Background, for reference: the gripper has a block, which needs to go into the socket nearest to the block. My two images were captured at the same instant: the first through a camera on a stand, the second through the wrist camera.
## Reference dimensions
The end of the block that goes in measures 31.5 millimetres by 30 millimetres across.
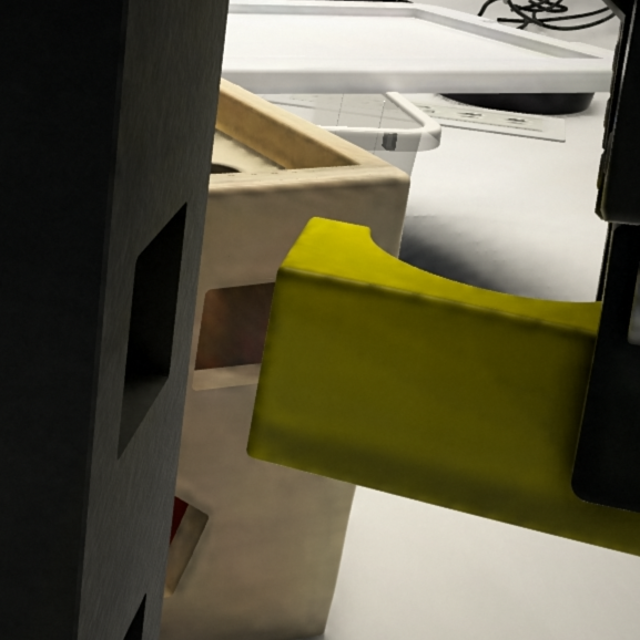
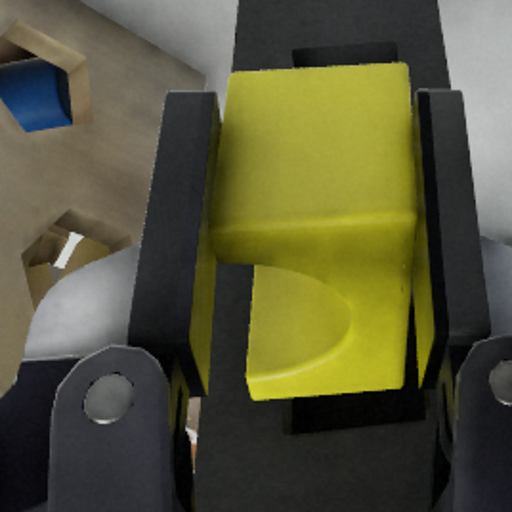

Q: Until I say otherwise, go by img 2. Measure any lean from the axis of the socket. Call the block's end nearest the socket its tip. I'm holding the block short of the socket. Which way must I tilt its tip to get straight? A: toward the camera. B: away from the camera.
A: B
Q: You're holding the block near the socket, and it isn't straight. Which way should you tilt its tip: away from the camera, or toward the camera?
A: away
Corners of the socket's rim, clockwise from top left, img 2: [285, 284], [419, 274], [433, 421], [281, 435]
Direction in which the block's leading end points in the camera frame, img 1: [-0.94, -0.21, 0.28]
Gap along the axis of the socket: 19.0 mm
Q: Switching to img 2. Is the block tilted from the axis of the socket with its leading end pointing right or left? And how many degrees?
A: 1.2° left
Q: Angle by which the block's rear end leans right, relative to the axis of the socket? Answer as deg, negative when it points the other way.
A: 1.2
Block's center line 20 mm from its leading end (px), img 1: [406, 359]
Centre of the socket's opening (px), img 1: [153, 326]
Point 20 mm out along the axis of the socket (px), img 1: [278, 349]
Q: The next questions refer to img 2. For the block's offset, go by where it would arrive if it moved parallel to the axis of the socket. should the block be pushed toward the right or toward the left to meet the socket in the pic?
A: toward the right
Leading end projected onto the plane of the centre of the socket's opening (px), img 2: [334, 355]
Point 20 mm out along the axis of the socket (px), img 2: [352, 310]
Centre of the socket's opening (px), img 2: [355, 349]
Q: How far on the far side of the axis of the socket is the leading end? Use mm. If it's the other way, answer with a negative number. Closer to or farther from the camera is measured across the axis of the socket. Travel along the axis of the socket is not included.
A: -0.6
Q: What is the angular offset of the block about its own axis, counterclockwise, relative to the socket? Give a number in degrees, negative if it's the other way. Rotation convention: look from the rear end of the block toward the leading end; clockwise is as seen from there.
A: -1.0
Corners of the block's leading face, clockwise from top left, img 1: [309, 214], [279, 386], [243, 457], [276, 264]
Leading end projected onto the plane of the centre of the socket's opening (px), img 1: [161, 310]
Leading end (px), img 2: [329, 318]
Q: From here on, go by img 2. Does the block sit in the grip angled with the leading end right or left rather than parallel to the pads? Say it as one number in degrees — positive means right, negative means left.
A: 3.5
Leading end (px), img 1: [278, 331]
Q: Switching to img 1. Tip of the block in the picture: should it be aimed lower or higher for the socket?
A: lower
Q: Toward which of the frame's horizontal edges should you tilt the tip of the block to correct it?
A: Toward the bottom edge
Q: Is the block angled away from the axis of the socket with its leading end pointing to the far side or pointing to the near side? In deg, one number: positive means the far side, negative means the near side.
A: 0.4
